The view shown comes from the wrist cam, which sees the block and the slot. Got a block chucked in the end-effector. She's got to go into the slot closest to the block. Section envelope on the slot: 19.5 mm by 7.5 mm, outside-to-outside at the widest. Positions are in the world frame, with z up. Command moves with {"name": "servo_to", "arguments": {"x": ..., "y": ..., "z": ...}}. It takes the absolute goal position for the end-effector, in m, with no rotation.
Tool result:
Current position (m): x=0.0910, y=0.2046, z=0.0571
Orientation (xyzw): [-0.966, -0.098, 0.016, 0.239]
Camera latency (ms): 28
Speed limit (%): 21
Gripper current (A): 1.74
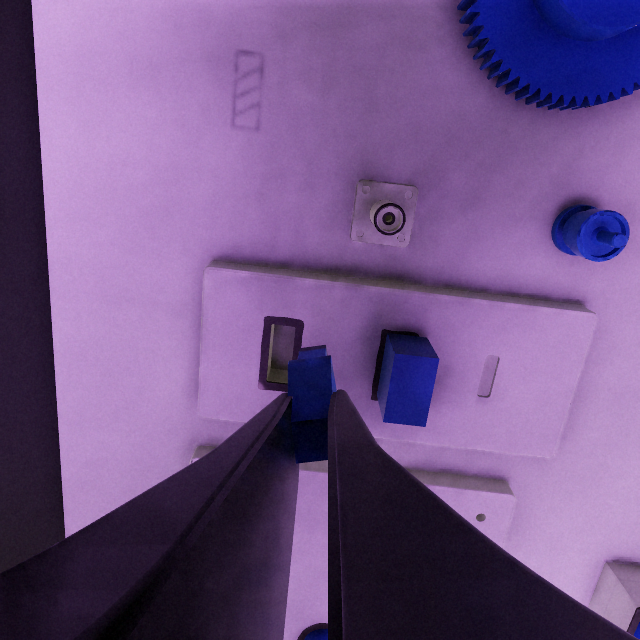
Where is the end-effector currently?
x=0.0910, y=0.2046, z=0.0571
